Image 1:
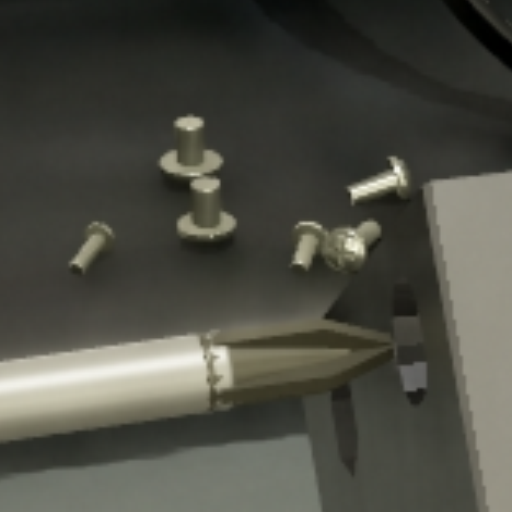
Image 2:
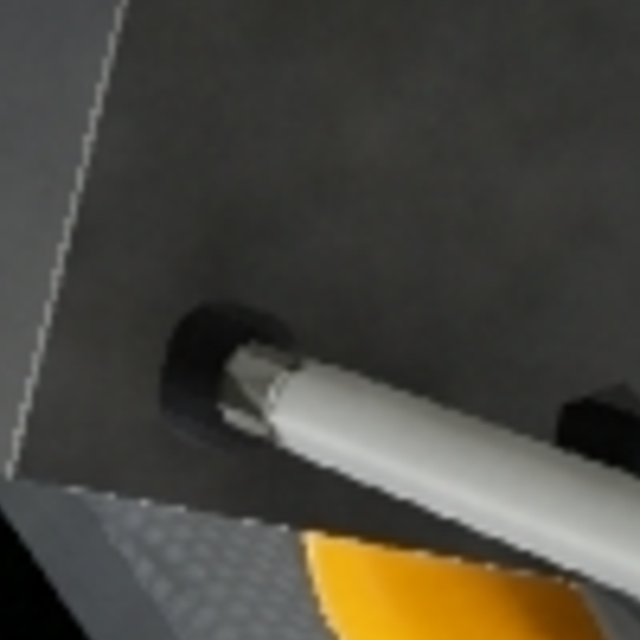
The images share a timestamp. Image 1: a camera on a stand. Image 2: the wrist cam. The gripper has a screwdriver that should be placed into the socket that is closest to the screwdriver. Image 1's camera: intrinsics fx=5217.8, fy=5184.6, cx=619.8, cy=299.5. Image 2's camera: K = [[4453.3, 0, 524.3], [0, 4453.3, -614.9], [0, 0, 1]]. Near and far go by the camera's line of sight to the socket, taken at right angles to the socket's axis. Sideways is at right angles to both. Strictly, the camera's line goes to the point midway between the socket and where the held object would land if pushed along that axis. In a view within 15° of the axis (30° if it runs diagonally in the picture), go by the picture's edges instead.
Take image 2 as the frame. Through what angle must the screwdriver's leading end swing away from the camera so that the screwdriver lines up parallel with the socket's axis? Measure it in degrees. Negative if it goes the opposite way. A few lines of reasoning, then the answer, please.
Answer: Leading end at [235, 376]
50 mm back along its center line: [573, 509]
If it were straight, that would be at [557, 518]
The difference has a component of 11.5 px further from the camera
At about 17.07 px/mm, that's 11.5 / 17.07 = 0.7 mm
Its tail end leans asin(0.7 / 50) = 1° that way, so its leading end points nearer to the camera
So: 1
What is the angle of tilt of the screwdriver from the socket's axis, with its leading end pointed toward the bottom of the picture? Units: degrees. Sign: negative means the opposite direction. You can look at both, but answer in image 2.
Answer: 1
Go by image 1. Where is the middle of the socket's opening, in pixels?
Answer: [409, 342]
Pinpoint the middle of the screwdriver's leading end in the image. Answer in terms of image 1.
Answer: [391, 346]
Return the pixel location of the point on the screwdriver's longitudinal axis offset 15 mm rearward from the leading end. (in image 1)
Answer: [186, 376]
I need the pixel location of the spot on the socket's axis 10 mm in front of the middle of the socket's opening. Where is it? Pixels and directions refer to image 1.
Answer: [272, 359]
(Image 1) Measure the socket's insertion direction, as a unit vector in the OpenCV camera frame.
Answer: [0.96, -0.12, 0.25]
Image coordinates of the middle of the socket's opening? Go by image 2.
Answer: [229, 376]
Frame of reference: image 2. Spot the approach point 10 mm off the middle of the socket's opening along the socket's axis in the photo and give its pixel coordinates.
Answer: [284, 401]
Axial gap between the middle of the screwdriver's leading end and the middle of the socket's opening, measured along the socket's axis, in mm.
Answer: 1.3 mm
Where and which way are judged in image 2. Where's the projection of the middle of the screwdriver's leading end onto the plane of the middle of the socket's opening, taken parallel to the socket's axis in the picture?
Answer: [227, 373]
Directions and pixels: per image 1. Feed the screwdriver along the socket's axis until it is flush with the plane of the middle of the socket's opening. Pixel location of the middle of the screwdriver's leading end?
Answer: [410, 344]
